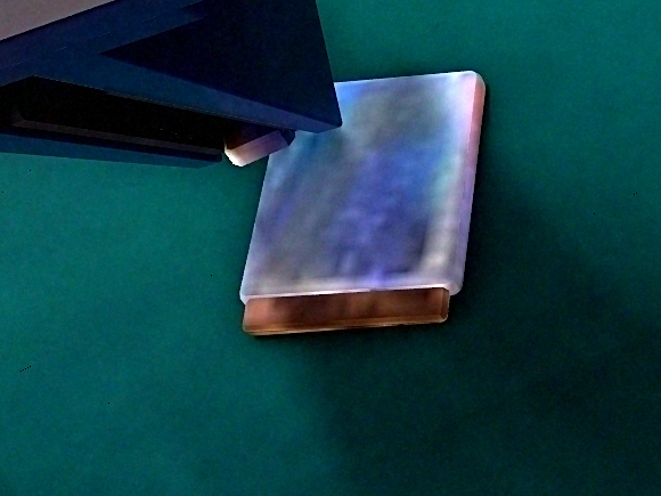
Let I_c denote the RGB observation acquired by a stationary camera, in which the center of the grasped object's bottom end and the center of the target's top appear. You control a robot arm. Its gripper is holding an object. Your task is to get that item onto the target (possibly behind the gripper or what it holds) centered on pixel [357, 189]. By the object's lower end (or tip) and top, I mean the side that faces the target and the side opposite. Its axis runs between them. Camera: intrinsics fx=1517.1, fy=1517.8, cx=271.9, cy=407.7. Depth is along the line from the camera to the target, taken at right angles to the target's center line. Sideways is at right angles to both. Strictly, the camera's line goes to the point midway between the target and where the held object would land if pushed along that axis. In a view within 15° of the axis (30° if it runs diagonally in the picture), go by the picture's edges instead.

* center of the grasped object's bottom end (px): [259, 117]
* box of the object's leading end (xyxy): [223, 66, 296, 169]
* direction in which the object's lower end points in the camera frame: [0.43, 0.47, 0.77]

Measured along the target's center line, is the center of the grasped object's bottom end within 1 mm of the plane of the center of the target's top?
no
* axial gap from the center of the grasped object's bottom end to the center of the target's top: 13.2 mm
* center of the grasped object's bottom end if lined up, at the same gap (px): [319, 127]
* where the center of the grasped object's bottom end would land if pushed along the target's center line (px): [299, 177]

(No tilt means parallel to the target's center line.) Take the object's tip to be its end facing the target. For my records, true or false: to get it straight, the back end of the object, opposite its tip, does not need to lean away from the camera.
True

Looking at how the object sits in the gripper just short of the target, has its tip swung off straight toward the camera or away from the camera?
Its tip has swung 3° toward the camera.

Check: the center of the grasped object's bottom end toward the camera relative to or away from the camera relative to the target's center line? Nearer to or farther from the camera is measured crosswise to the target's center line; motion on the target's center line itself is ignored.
away

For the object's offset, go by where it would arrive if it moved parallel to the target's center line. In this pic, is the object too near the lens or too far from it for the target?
Too far

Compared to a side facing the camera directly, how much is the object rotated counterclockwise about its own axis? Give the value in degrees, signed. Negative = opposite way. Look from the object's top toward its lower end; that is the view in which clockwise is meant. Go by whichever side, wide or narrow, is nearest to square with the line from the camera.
-19
